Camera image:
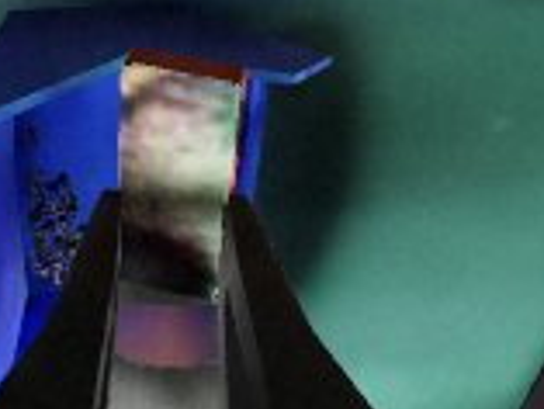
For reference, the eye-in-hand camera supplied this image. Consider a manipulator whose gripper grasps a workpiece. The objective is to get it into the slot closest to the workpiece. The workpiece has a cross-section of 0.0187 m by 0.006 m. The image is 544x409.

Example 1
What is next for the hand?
Twist the workpiece 17.9 degrees counterclockwise, as seen from its back end. Then push it straight in.
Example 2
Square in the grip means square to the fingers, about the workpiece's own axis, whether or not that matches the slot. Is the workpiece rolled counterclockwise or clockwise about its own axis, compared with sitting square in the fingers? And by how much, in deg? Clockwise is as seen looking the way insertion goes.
15.8 degrees clockwise
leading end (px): (169, 282)
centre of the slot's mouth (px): (168, 291)
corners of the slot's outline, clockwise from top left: (116, 276), (218, 278), (222, 305), (115, 303)
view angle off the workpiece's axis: 44.1 degrees
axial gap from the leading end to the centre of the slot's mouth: 2.2 mm
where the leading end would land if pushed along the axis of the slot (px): (168, 290)
